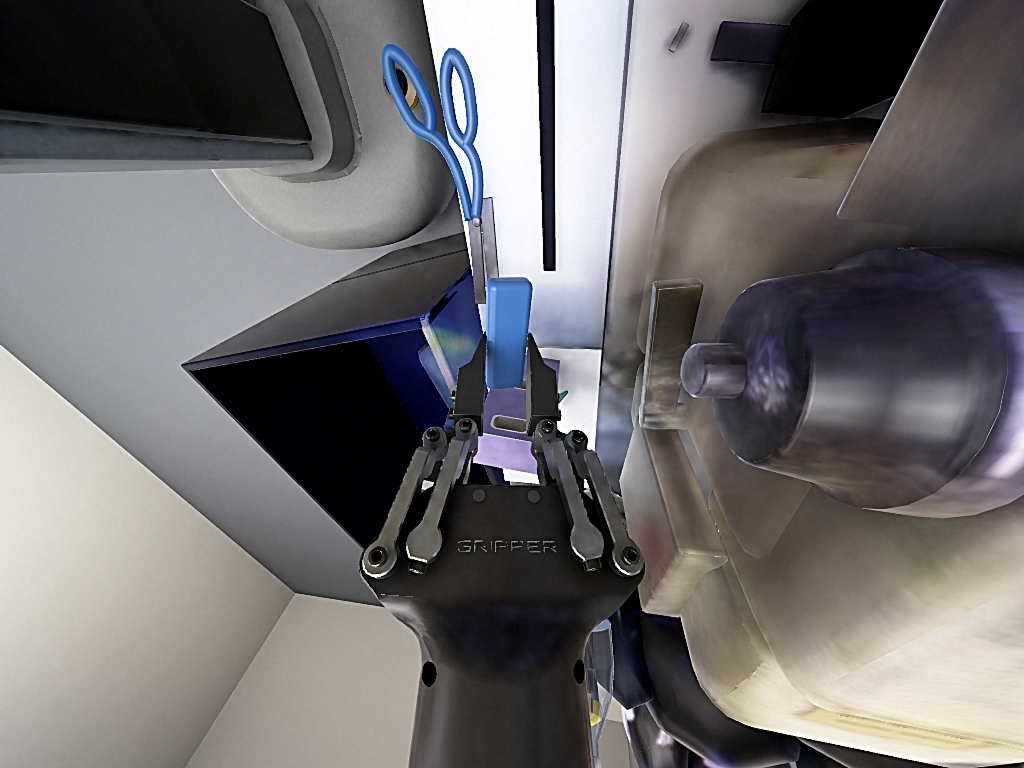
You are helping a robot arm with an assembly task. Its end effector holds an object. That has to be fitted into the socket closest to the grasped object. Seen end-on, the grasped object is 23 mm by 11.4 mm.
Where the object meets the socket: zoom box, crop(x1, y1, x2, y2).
crop(380, 220, 650, 490)
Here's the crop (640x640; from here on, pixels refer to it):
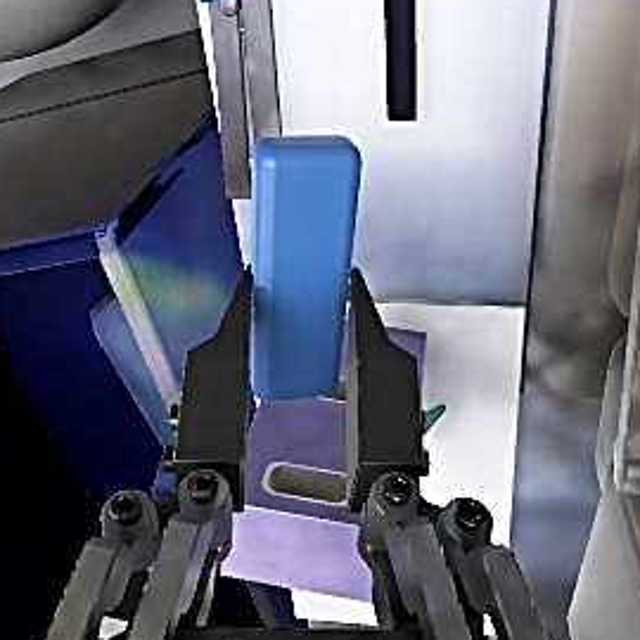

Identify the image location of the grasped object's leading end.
(294, 392)

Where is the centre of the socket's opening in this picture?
(309, 483)

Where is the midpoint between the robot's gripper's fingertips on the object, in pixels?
(300, 269)

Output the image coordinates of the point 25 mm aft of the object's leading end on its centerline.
(299, 313)

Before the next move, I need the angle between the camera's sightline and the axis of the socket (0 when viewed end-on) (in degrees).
46

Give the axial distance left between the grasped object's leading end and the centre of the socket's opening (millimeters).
33.2

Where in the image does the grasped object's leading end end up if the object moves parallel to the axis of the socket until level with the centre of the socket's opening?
(286, 481)

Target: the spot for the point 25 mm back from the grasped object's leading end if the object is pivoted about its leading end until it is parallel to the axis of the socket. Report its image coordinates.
(301, 311)

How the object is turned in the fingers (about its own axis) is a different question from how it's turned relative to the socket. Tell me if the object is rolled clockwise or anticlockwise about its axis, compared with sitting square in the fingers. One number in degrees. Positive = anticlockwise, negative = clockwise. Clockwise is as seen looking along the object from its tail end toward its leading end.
13

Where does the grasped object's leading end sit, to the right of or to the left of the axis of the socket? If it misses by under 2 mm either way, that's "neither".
Left

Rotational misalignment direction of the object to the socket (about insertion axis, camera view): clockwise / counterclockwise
counterclockwise

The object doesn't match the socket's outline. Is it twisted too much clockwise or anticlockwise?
anticlockwise

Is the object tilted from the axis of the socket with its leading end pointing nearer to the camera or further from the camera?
Further

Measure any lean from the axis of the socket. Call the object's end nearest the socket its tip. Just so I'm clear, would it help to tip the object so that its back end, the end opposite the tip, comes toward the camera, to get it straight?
No

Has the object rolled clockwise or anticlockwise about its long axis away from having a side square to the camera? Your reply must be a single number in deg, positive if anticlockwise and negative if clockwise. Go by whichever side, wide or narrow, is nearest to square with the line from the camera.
16
